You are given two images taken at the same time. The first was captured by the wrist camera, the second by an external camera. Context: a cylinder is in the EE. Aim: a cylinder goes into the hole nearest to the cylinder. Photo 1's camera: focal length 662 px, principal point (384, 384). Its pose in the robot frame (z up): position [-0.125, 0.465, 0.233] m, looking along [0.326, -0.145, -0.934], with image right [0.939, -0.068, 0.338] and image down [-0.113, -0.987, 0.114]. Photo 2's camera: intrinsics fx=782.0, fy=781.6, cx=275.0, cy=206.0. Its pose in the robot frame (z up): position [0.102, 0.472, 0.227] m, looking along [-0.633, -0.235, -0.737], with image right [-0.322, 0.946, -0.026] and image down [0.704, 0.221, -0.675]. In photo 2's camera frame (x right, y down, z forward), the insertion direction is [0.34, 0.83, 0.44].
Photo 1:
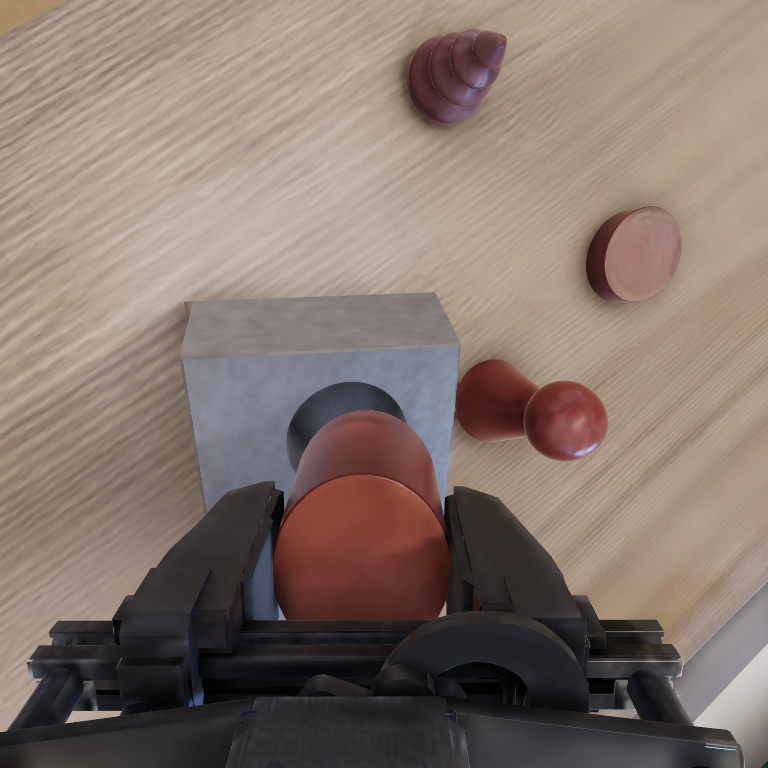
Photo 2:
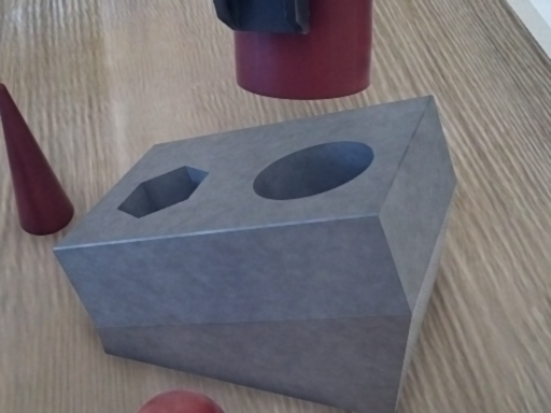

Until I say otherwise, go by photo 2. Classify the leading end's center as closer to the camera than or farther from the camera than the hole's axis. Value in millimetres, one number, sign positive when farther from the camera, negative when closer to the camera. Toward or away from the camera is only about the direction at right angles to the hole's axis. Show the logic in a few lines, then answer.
Photo 2: leading end at (302, 82), hole at (312, 169)
Photo 1: leading end at (366, 487), hole at (347, 442)
Let g be the gap along the axis, d the offset away from photo 2's camera, and s the offset to the right in photo 2
s ≈ 6.6 mm
In photo 2 it looks 25.8 mm out along the axis: 0.91 g + 0.41 d - 0.01 s = 25.8
In photo 1 it looks 2.9 mm across the axis (right is positive): -0.94 d - 0.35 s = 2.9
Solving: g = 30.9 mm, d = -5.5 mm
So: -5.5
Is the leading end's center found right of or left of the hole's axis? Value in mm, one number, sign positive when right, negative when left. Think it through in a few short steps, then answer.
Leading end at (302, 82), hole at (312, 169)
Gap along the axis ≈ 30.9 mm
Pushed straight in, it lands at (333, 169)
Its miss has a component of 20.4 px right
Scale that way ≈ 3.08 px/mm
Offset = 20.4 / 3.08 = 6.6 mm
So: 6.6
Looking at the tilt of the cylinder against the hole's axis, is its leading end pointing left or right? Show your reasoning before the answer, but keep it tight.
Leading end at (302, 82)
10 mm back along its center line: (302, 50)
If it were straight, that would be at (291, 52)
The difference has a component of 10.4 px right
At about 3.36 px/mm, that's 10.4 / 3.36 = 3.1 mm
Its back end leans asin(3.1 / 10) = 18° that way, so its leading end points left
So: Left
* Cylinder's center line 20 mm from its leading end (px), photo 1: (365, 523)
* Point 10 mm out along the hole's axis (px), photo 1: (351, 463)
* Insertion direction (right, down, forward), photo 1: [-0.14, -0.52, 0.84]
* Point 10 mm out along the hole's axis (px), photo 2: (302, 142)
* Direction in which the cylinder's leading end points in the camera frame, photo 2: [0.03, 0.89, 0.46]
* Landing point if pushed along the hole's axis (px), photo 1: (354, 418)
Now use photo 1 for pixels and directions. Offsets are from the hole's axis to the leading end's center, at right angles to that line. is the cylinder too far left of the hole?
no
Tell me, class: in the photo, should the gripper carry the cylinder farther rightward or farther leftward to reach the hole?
It should carry it farther leftward.
